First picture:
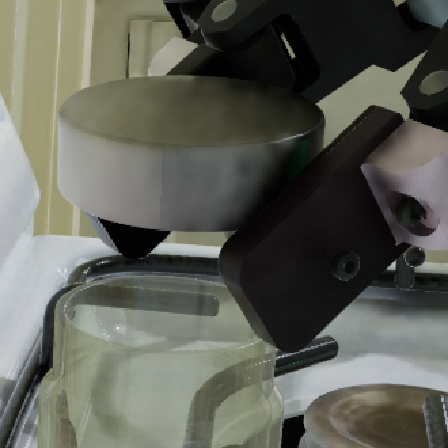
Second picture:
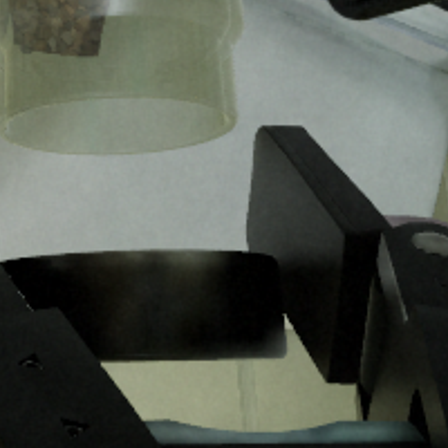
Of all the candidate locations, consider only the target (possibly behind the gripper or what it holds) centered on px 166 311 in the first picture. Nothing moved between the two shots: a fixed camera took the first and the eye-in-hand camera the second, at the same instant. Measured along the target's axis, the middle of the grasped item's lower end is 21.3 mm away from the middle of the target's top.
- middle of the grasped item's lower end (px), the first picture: [187, 188]
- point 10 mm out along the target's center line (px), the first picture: [169, 255]
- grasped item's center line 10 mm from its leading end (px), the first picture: [190, 131]
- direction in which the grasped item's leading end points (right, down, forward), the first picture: [0.00, 0.93, 0.36]
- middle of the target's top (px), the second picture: [115, 129]
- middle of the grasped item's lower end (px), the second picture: [125, 263]
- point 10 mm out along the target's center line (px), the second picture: [118, 192]
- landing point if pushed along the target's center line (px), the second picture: [118, 125]
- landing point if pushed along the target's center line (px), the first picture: [181, 308]
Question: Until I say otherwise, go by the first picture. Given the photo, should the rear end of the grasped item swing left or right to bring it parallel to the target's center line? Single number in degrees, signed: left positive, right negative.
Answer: -1
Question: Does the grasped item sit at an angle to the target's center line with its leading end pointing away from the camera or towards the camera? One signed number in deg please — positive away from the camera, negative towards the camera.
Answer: 2
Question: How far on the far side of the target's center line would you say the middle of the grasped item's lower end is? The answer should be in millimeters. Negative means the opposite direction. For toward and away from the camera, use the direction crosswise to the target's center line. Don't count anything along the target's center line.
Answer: 2
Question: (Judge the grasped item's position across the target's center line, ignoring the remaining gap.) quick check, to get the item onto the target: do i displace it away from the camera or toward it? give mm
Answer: toward the camera, 2 mm
